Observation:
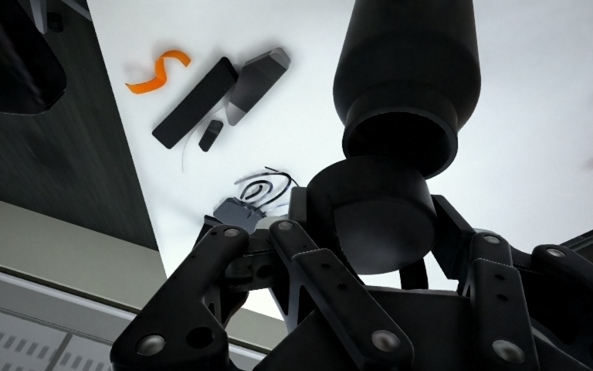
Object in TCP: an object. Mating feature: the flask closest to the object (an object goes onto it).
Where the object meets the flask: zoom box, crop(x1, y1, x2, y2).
crop(210, 0, 510, 300)
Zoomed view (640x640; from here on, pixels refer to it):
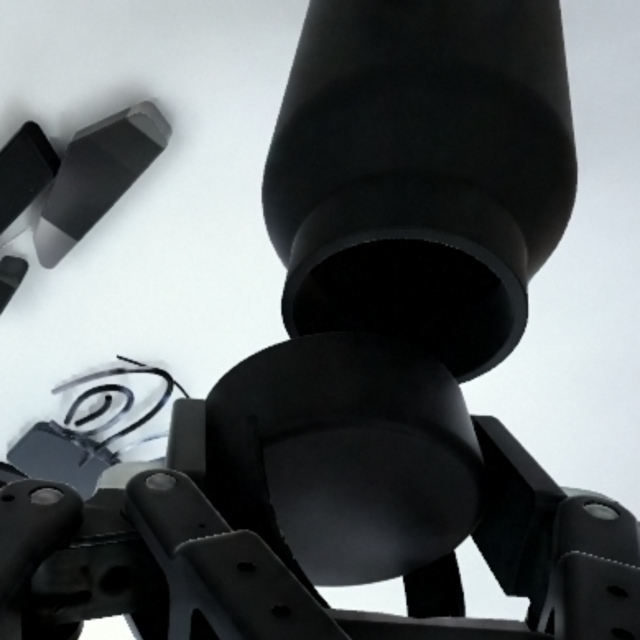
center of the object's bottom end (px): (328, 430)
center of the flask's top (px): (398, 320)
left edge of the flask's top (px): (279, 308)
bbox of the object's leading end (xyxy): [198, 330, 464, 507]
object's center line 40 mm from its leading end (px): (348, 587)
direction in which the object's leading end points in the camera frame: [0.04, -0.71, 0.70]
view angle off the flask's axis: 47°
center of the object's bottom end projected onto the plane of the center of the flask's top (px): (337, 366)
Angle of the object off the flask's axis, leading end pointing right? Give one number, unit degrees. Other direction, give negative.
-12
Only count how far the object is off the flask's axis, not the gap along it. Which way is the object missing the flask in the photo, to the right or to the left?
It's missing it to the left.
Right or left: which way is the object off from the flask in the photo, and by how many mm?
Left, 12 mm
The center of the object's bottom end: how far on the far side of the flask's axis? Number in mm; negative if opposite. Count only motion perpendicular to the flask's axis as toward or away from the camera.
18
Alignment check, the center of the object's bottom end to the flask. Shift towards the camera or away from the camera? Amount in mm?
towards, 18 mm
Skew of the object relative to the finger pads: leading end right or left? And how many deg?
0°
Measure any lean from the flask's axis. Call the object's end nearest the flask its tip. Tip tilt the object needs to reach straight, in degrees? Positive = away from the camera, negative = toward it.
-8°
